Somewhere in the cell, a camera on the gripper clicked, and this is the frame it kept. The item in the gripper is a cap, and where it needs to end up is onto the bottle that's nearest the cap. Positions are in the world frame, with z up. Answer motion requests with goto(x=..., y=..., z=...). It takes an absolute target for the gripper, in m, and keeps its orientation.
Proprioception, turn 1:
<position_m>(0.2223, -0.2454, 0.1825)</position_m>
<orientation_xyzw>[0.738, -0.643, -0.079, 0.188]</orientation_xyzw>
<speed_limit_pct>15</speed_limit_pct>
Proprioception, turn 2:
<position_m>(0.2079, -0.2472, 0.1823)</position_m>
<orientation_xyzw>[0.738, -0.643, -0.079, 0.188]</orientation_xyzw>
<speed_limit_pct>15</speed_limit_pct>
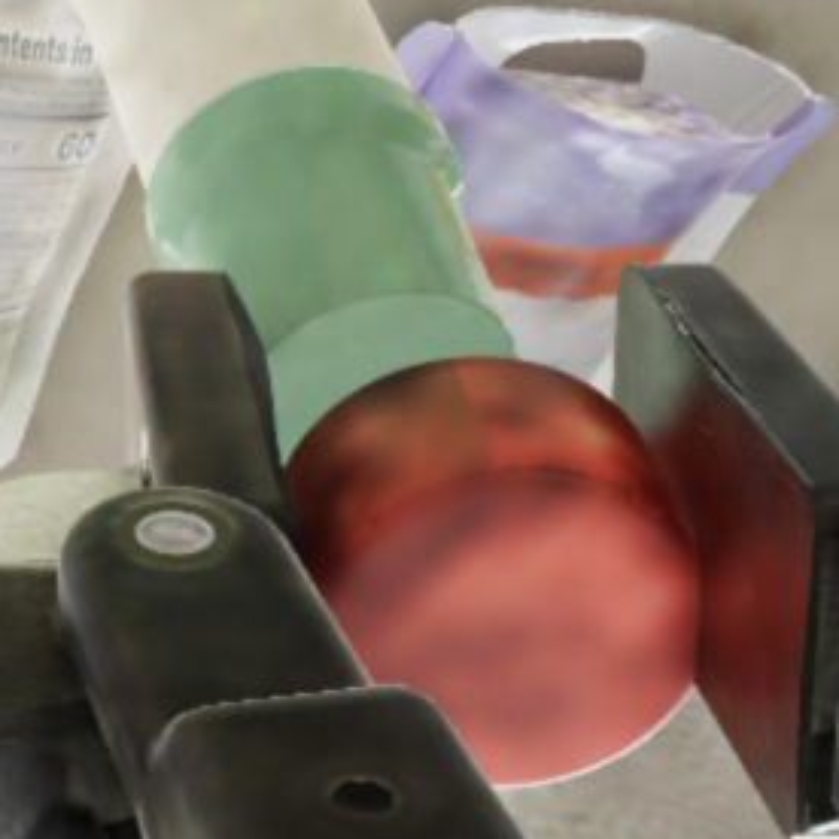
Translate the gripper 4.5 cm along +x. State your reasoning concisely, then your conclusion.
Now at (0.2079, -0.2472, 0.1823)
Move by (0.0450, 0.0000, 0.0000)
x: 0.2079 + 0.0450 = 0.2529
y: -0.2472 + 0.0000 = -0.2472
z: 0.1823 + 0.0000 = 0.1823
Answer: goto(x=0.2529, y=-0.2472, z=0.1823)
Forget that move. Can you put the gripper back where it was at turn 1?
goto(x=0.2223, y=-0.2454, z=0.1825)
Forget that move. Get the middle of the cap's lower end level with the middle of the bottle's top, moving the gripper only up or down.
goto(x=0.2079, y=-0.2472, z=0.1702)
